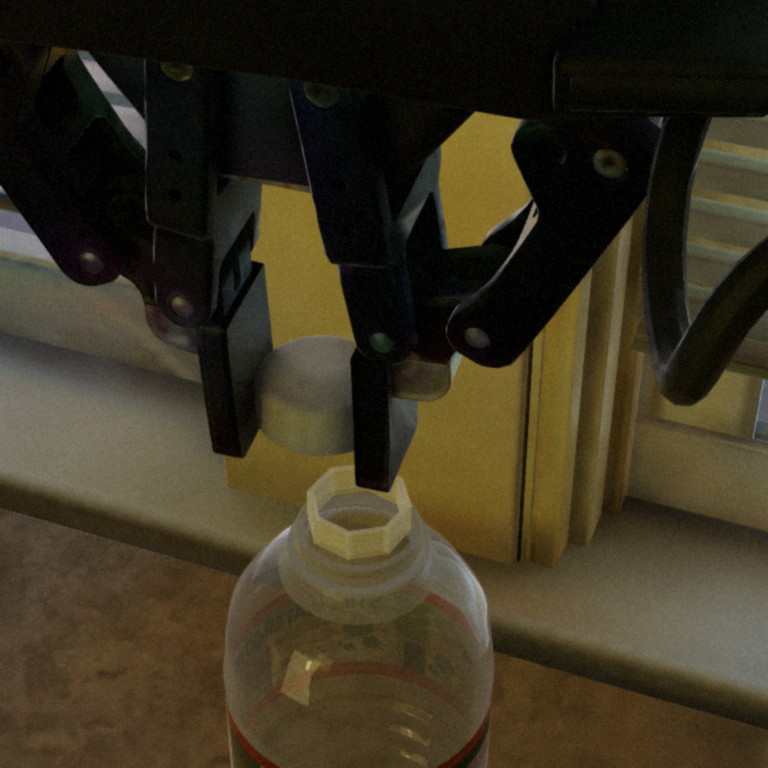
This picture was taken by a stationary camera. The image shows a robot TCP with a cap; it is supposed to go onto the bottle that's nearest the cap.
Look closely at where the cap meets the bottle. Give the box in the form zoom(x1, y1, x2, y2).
zoom(210, 320, 520, 630)
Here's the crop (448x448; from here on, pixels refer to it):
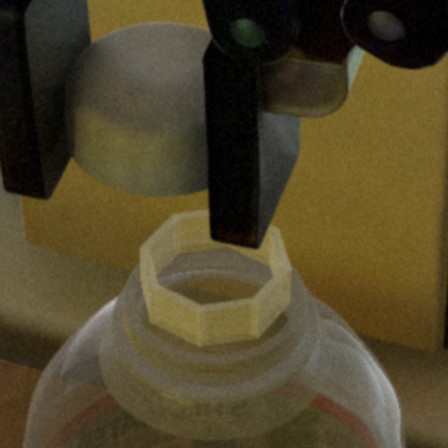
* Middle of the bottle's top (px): [214, 257]
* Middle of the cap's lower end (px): [162, 133]
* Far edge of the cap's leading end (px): [162, 72]
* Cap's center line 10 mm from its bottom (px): [161, 80]
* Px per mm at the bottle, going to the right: 6.7
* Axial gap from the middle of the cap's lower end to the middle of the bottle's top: 19 mm
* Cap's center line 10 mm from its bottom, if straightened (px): [161, 80]
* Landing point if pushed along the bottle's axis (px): [164, 229]
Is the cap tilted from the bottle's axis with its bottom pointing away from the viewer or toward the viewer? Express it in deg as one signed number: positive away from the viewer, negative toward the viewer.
0
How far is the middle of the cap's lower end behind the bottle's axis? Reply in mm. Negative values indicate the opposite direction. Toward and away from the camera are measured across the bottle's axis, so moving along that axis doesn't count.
6
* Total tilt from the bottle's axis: 0°
